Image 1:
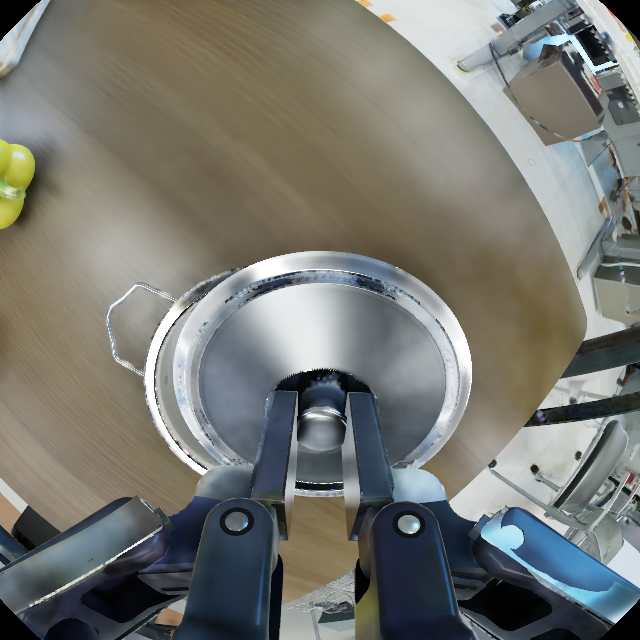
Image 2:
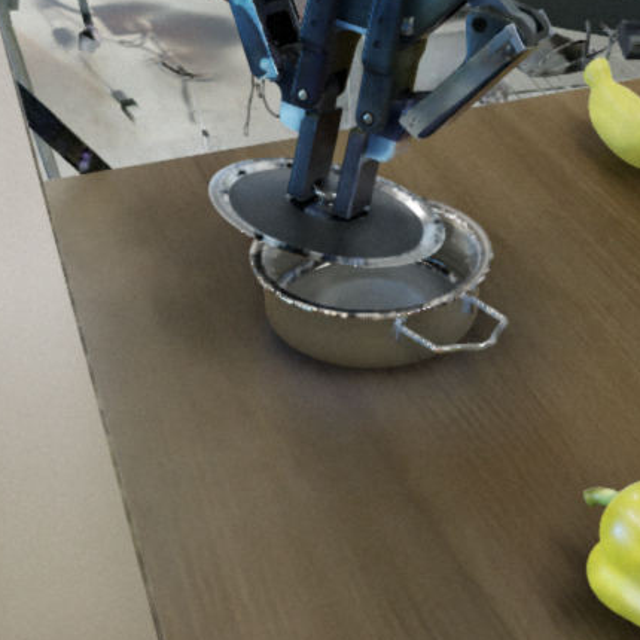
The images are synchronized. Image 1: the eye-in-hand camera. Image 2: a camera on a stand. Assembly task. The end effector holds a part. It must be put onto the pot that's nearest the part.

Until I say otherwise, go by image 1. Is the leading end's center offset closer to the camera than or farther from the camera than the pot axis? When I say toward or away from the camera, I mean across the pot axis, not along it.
closer

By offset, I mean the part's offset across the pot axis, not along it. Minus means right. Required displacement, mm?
17.3 mm

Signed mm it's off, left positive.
-17.3 mm

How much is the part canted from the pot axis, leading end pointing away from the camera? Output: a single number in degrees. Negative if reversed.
-9

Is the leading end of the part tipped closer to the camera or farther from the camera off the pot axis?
closer

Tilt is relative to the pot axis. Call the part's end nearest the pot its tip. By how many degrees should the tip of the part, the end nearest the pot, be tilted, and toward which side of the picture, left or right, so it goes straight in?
11° to the left
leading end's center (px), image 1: (322, 407)
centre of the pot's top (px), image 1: (270, 402)
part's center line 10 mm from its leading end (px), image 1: (321, 429)
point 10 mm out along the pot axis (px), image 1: (270, 416)
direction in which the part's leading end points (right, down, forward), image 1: [0.01, -0.38, 0.93]
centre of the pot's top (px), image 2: (369, 248)
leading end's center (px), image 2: (326, 211)
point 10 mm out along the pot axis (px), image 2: (369, 227)
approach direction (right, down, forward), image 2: [0.06, 0.88, 0.47]
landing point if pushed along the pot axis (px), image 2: (327, 245)
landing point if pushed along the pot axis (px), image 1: (314, 386)

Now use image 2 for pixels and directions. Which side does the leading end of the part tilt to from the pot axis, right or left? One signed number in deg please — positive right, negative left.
-13

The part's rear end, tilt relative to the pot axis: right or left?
right
